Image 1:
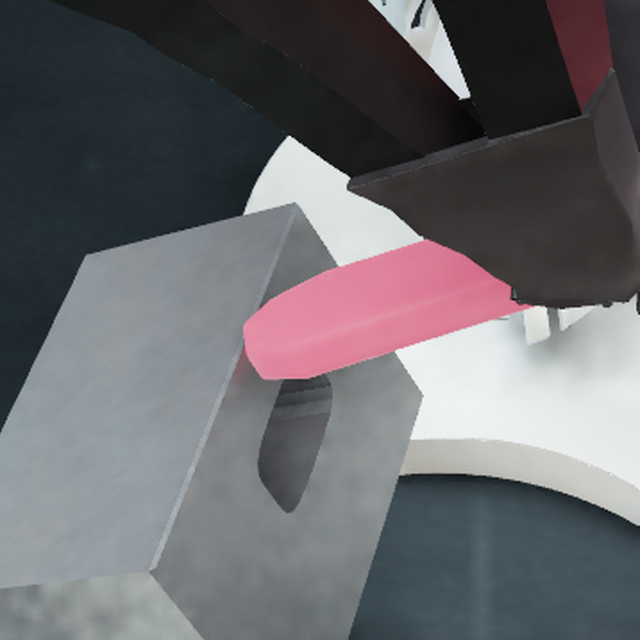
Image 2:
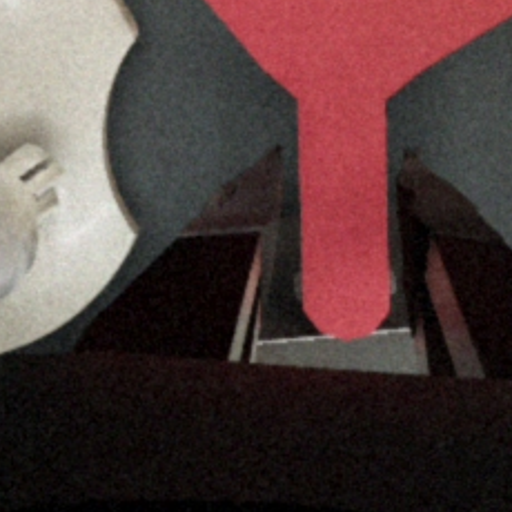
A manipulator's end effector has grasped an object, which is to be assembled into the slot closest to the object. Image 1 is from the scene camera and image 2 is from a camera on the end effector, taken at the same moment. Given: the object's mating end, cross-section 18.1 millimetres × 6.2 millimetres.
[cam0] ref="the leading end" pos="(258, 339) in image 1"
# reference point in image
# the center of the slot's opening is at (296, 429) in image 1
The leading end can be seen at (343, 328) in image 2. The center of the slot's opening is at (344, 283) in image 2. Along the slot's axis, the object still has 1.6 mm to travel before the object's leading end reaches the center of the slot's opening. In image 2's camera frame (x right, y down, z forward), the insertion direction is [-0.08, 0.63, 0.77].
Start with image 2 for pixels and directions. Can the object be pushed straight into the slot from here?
No. Tilt the object's rear end 4 degrees to the far side, pivoting on its leading end. Twist it 9 degrees counterclockwise, as seen from its rear end. Shift the object 14 mm to the far side. Then slide it straight in.

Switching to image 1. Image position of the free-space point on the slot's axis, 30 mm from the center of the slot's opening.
(514, 393)

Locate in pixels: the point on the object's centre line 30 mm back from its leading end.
(469, 281)

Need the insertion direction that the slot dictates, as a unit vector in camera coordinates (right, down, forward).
[-0.74, 0.15, 0.65]

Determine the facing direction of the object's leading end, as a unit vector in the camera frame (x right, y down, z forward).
[-0.70, 0.19, 0.69]

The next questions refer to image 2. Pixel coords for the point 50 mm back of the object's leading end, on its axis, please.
(353, 167)

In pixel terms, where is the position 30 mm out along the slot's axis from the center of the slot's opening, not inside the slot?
(348, 186)

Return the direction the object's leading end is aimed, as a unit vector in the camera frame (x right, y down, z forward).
[-0.10, 0.57, 0.82]

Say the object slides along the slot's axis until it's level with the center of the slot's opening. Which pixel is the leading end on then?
(343, 332)

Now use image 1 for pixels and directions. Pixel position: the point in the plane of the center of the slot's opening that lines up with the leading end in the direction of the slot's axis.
(247, 341)
